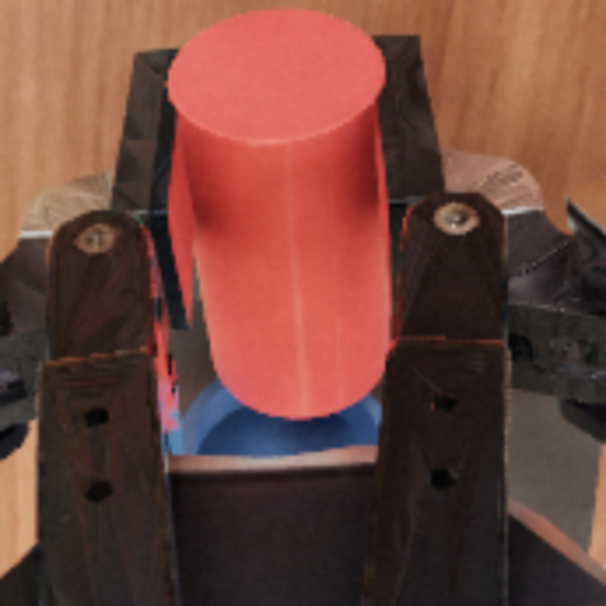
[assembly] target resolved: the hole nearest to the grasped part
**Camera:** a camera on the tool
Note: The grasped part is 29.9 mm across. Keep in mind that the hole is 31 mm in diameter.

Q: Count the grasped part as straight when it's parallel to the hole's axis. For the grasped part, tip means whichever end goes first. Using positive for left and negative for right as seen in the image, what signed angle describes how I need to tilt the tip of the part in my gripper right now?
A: 6°
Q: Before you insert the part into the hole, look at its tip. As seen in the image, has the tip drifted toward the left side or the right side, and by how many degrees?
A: The right side, 6 degrees
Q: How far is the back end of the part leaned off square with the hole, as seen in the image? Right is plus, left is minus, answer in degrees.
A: -6°
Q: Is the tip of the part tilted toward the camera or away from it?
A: toward
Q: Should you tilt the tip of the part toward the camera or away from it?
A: away
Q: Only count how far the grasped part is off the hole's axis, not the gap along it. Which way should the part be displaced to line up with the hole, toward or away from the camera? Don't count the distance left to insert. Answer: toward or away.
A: toward
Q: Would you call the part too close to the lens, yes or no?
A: No
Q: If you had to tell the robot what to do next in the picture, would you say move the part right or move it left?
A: I'd say move it left.
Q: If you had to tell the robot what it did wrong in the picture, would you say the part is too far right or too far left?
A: I'd say it's too far right.
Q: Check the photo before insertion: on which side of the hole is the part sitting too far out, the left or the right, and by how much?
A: The right, 1 mm
